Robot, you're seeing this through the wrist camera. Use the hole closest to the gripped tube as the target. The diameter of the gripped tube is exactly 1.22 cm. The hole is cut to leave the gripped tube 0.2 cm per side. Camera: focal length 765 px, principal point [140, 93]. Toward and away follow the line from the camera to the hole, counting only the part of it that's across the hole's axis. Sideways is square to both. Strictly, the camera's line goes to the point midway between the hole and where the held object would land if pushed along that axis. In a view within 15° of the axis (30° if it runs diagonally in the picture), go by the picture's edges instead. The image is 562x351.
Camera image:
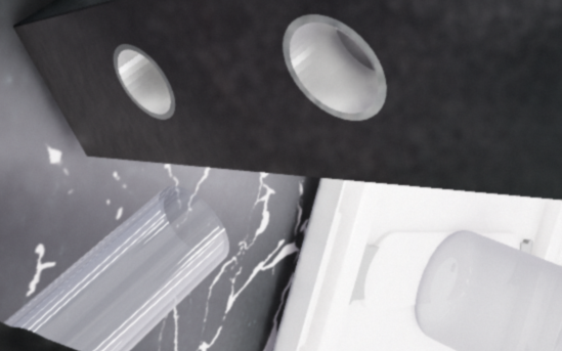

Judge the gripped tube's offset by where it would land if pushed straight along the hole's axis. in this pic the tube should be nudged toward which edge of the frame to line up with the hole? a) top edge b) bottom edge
a

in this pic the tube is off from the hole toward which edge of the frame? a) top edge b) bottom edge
b

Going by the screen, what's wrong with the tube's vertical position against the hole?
It's low

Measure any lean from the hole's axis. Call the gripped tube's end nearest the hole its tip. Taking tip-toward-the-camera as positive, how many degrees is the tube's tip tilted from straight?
-5.7 degrees

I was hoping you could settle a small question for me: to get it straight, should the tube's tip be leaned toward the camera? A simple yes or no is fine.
Yes

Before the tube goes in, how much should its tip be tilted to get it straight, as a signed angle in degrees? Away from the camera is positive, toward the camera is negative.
-5.7°
